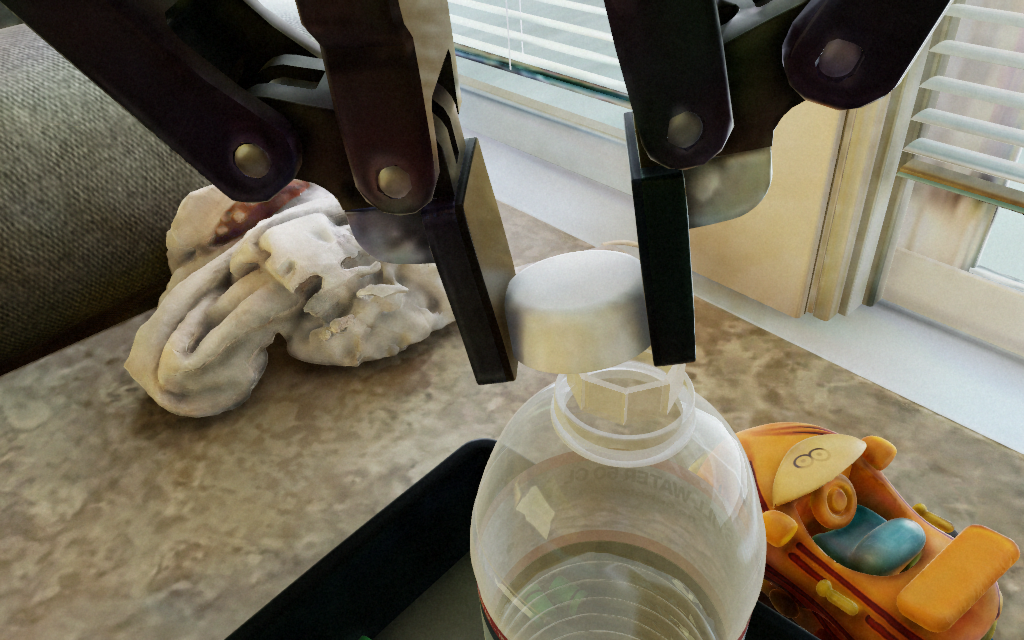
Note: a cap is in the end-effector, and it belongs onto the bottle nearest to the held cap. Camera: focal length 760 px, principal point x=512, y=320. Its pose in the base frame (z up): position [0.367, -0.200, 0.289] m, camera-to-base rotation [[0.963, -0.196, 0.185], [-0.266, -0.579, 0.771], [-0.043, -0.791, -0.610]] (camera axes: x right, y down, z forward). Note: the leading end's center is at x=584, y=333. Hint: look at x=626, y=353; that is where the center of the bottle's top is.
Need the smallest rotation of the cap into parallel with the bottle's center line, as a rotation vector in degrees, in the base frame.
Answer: [12, 5, 0]
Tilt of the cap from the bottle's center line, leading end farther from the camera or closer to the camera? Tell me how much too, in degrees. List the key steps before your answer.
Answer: If it were straight, the cap would be seen about 51° from end-on
It's seen about 61° from end-on
Its upper end leans 61 - 51 = 10° farther from the camera, so its leading end points closer to the camera
Answer: Closer, 10°
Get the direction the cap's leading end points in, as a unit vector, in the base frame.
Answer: [0.09, -0.21, -0.97]
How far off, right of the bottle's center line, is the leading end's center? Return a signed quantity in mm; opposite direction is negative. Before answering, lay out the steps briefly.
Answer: Leading end at x=584, y=333, bottle at x=626, y=353
Gap along the axis ≈ 5.9 mm
Pushed straight on, it lands at x=583, y=358
Its miss has a component of 42.4 px left
Scale that way ≈ 5.52 px/mm
Offset = 42.4 / 5.52 = 7.7 mm
Answer: -7.7
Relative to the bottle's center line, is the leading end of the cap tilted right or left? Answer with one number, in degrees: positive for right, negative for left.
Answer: 10
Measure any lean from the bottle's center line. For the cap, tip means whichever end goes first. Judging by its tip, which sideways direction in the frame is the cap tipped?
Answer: Right
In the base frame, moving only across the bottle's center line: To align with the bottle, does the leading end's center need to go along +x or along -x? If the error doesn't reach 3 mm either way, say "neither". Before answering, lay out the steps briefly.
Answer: Move right ≈ 7.7 mm, along [0.92, -0.38, 0.00]
Move farther from the camera ≈ 2.1 mm, along [0.38, 0.92, 0.00]
x: 7.7 × 0.92 + 2.1 × 0.38 = 7.9 mm
Answer: +x
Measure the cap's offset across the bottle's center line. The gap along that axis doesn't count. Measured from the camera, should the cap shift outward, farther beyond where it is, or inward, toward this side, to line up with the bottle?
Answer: Outward
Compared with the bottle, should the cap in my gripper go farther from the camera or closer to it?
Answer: It should go farther from the camera.
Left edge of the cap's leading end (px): x=510, y=341
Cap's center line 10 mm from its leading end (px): x=575, y=283
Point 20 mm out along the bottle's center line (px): x=632, y=261
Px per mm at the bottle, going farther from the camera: 3.5
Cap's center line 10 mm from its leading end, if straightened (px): x=584, y=287
